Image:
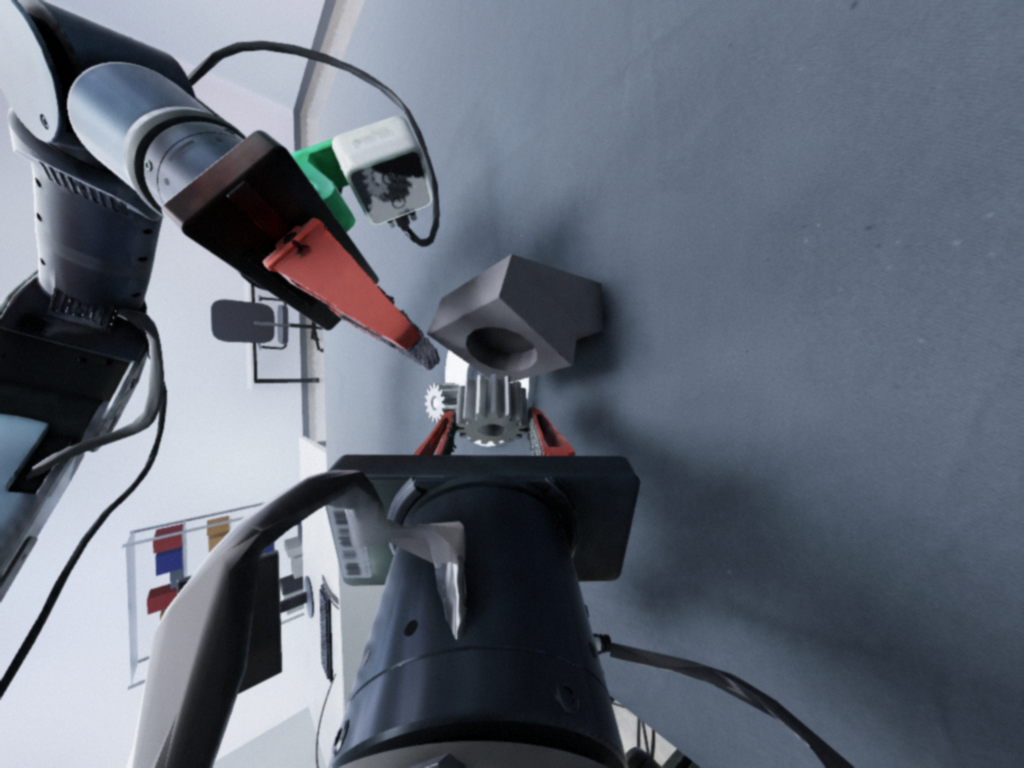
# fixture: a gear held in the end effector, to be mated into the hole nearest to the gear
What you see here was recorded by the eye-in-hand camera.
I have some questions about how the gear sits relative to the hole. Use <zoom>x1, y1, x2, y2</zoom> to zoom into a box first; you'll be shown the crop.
<zoom>370, 270, 570, 470</zoom>
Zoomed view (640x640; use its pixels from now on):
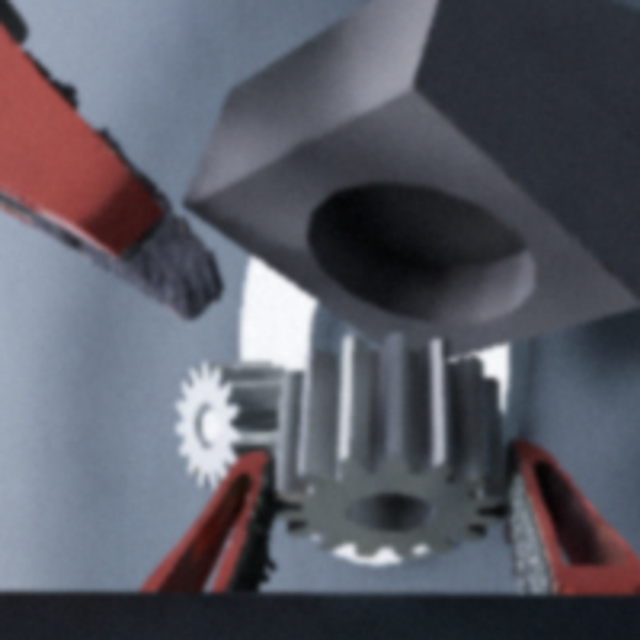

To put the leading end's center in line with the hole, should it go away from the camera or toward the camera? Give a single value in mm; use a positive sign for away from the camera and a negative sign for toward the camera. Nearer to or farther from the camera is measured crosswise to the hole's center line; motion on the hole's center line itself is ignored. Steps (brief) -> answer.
Leading end at (391, 394), hole at (420, 259)
Gap along the axis ≈ 23.0 mm
Pushed straight in, it lands at (417, 296)
Its miss has a component of 36.6 px away from the camera
Scale that way ≈ 2.76 px/mm
Offset = 36.6 / 2.76 = 13.3 mm
So: -13.3

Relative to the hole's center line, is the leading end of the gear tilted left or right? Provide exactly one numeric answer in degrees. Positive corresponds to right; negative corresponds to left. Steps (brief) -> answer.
Leading end at (391, 394)
20 mm back along its center line: (390, 487)
If it were straight, that would be at (366, 488)
The difference has a component of 22.4 px right
At about 5.46 px/mm, that's 22.4 / 5.46 = 4.1 mm
Its back end leans asin(4.1 / 20) = 12° that way, so its leading end points left
So: -12

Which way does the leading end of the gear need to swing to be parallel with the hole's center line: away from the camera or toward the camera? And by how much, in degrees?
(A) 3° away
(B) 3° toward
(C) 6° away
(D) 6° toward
D

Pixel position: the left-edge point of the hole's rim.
(306, 228)

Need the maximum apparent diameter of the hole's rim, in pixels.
233 px

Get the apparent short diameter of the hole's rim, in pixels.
131 px

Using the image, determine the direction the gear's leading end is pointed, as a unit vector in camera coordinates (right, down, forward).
[-0.02, -0.83, 0.55]

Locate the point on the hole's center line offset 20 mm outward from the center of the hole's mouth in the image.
(396, 347)
